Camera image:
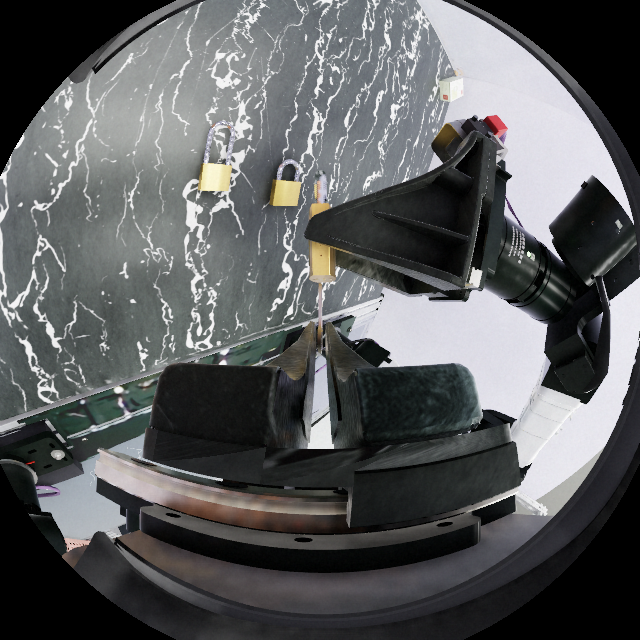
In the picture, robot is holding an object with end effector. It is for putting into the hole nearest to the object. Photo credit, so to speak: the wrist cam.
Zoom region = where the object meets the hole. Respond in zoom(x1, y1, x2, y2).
zoom(290, 260, 390, 360)
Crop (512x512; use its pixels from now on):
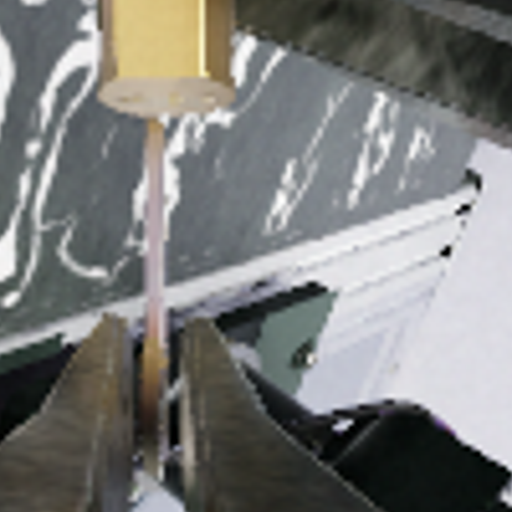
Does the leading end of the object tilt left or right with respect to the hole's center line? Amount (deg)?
right, 1°
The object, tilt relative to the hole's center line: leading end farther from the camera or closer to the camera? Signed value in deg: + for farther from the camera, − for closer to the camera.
4
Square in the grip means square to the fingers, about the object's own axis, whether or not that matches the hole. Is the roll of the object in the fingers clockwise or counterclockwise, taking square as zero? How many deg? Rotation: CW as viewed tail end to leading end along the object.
Can't tell exactly from this view: somewhere between 38° clockwise and 15° counterclockwise. A closer look or another angle would help.
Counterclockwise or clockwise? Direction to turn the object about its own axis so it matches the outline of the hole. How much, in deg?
Hard to tell from this view: probably between 25° clockwise and 28° counterclockwise. A closer look or another angle would help.
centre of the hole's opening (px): (168, 102)
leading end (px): (155, 120)
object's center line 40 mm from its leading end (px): (154, 462)
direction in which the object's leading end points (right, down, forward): [0.00, -1.00, -0.02]
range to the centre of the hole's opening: 14.5 cm
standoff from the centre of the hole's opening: 2.1 mm
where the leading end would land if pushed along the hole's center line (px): (155, 102)
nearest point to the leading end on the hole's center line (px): (168, 120)
